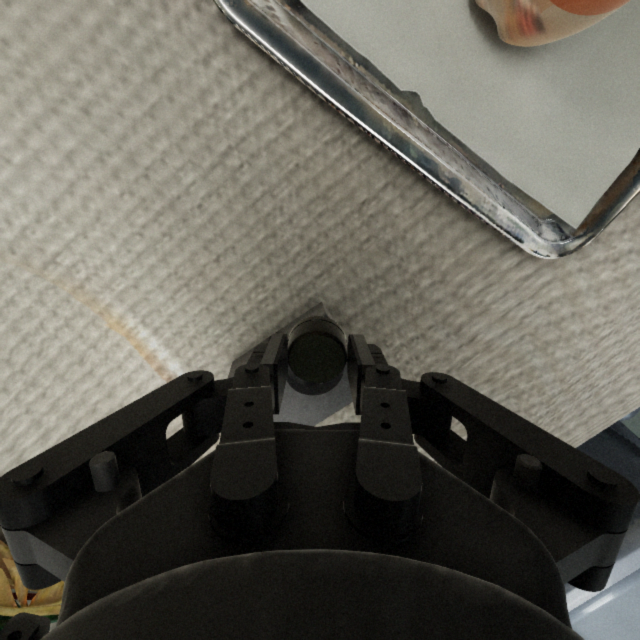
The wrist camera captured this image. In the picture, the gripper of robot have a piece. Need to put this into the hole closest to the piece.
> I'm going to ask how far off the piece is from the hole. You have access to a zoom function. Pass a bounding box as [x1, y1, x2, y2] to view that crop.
[190, 200, 430, 440]
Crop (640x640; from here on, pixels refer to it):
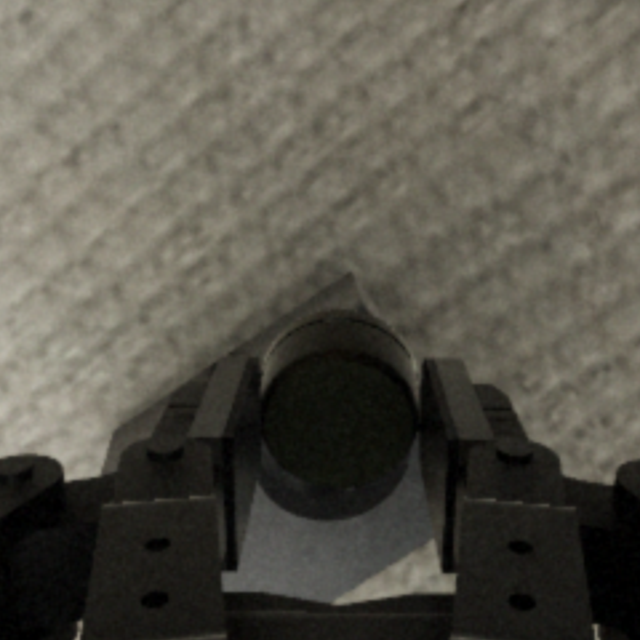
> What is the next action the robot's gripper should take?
Tilt the piece's back end 8° right and 4° toward the camera, pivoting on its leading end. Shift the piece 5.2 mm left and 21.6 mm away from the camera. Then push it straight in.
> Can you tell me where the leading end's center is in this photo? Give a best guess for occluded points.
(340, 377)
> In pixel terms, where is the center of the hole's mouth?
(331, 452)
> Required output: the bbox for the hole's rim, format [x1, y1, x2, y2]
[251, 378, 410, 520]
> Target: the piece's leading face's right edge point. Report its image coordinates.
(416, 365)
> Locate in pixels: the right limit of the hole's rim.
(409, 434)
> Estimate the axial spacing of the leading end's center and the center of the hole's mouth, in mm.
9.3 mm
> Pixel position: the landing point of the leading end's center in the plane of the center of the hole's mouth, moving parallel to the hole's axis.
(335, 360)
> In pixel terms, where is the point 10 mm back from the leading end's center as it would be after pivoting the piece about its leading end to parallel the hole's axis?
(345, 398)
